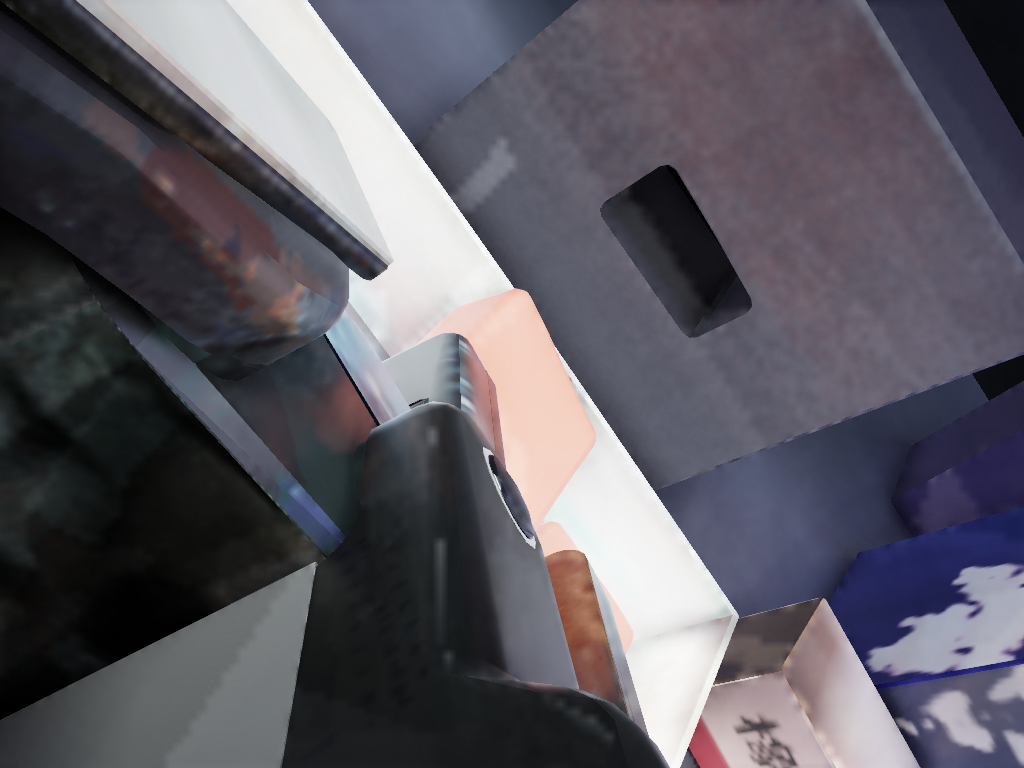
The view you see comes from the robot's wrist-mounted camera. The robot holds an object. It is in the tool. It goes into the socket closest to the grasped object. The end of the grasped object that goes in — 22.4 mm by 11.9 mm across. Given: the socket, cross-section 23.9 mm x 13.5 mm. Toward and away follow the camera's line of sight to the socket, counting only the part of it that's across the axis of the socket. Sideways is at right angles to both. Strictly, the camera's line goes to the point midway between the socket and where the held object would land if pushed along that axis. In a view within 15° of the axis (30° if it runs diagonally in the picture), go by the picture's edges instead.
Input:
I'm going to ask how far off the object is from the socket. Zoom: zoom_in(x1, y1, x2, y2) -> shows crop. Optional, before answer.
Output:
zoom_in(380, 60, 840, 520)
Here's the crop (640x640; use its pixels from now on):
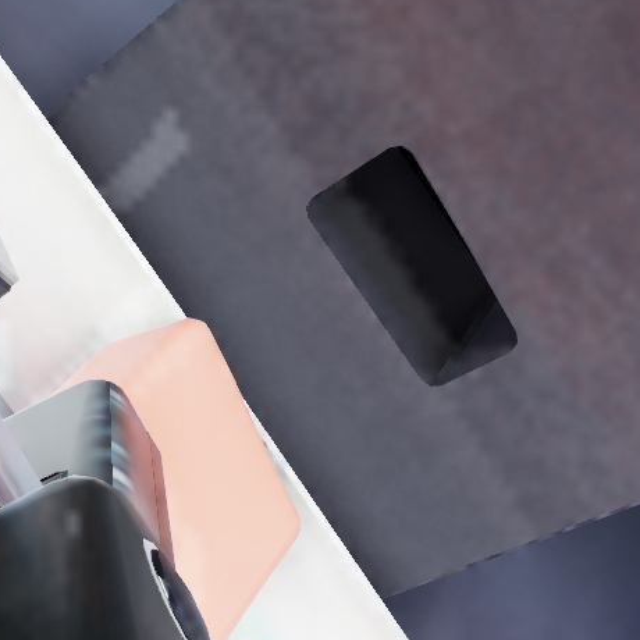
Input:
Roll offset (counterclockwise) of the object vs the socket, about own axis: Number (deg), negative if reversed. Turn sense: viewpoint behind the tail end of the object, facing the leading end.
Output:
-11
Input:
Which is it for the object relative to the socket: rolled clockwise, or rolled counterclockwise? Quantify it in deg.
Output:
clockwise, 11°
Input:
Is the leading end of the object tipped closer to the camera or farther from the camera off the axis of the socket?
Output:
closer
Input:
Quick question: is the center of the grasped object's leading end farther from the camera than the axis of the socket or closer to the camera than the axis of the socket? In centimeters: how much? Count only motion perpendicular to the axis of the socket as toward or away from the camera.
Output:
farther, 0.74 cm
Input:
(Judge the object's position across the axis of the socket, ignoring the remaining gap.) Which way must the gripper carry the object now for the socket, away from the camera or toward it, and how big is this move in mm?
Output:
Toward the camera, 7.4 mm.
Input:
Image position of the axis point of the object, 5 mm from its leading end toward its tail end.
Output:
x=186, y=463
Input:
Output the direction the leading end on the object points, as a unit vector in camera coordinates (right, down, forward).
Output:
[0.46, -0.55, 0.70]
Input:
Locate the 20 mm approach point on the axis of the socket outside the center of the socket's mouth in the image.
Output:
x=346, y=359
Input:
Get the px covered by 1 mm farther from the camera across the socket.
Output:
8.8
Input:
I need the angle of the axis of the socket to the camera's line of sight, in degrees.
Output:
29°
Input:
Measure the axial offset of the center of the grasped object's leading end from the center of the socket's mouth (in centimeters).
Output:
3.09 cm
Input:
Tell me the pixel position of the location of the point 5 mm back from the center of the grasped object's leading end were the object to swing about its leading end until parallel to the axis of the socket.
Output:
x=188, y=460
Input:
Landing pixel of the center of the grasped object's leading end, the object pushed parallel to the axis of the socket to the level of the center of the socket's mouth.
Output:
x=338, y=289
